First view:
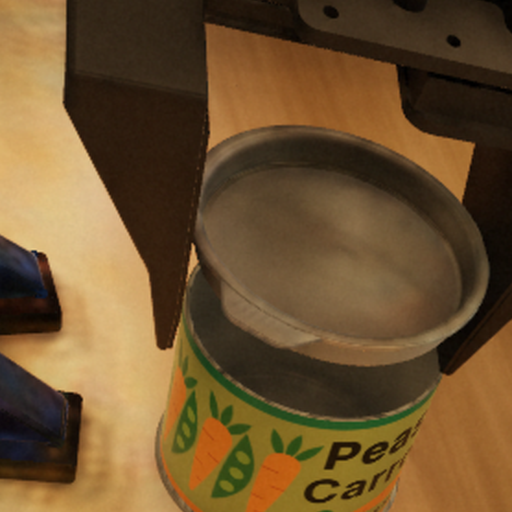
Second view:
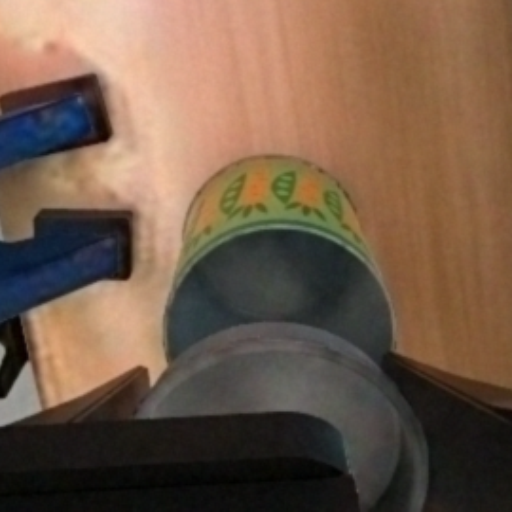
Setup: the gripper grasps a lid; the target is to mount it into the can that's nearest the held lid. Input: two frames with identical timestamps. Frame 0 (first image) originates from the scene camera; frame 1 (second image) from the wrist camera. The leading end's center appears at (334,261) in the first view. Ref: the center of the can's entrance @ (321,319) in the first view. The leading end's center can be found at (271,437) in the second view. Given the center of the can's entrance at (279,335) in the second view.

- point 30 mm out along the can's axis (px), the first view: (350,223)
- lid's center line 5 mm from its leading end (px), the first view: (340,244)
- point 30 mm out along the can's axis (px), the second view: (286,426)
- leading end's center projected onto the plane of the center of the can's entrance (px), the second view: (268,359)
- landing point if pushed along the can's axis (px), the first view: (311,340)

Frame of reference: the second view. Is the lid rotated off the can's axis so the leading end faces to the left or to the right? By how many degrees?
left, 0.9 degrees

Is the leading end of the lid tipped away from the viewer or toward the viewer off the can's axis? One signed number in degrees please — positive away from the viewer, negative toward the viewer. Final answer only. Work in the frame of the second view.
-2.8

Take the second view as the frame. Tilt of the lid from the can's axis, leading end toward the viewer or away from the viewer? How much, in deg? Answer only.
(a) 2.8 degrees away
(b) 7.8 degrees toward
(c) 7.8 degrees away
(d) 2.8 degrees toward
d

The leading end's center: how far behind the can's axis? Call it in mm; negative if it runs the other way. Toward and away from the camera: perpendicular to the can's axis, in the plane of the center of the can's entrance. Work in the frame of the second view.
7.1

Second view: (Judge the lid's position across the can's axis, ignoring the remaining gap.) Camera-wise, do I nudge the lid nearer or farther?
nearer

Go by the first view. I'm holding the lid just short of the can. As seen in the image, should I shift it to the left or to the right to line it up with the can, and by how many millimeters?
To the right, 0.9 mm

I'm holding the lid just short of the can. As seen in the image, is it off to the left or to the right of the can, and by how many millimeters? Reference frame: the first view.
To the left, 0.9 mm
